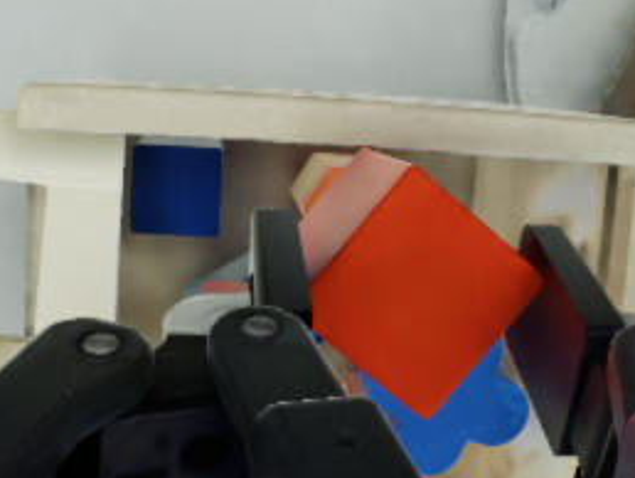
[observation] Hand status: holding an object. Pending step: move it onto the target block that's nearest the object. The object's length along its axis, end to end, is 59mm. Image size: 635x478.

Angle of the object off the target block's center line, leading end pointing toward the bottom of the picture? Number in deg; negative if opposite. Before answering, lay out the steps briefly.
Leading end at (371, 243)
50 mm back along its center line: (416, 285)
If it were straight, that would be at (417, 294)
The difference has a component of 8.6 px toward the top of the picture
At about 6.17 px/mm, that's 8.6 / 6.17 = 1.4 mm
Its rear end leans asin(1.4 / 50) = 2° that way, so its leading end points toward the bottom of the picture
Answer: 2

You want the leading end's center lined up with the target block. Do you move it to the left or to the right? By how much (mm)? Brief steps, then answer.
Leading end at (371, 243), target block at (352, 212)
Gap along the axis ≈ 77.4 mm
Pushed straight on, it lands at (330, 197)
Its miss has a component of 22.9 px to the left
Scale that way ≈ 3.55 px/mm
Offset = 22.9 / 3.55 = 6.5 mm
Answer: right, 6.5 mm

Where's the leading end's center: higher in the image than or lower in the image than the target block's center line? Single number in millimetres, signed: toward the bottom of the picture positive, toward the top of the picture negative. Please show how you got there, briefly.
Leading end at (371, 243), target block at (352, 212)
Gap along the axis ≈ 77.4 mm
Pushed straight on, it lands at (330, 197)
Its miss has a component of 14.2 px toward the top of the picture
Scale that way ≈ 3.56 px/mm
Offset = 14.2 / 3.56 = 4.0 mm
Answer: -4.0
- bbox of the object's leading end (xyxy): [271, 143, 468, 340]
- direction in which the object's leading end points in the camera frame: [0.00, -0.10, 0.99]
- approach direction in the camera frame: [0.00, -0.13, 0.99]
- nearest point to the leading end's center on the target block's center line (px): (401, 262)
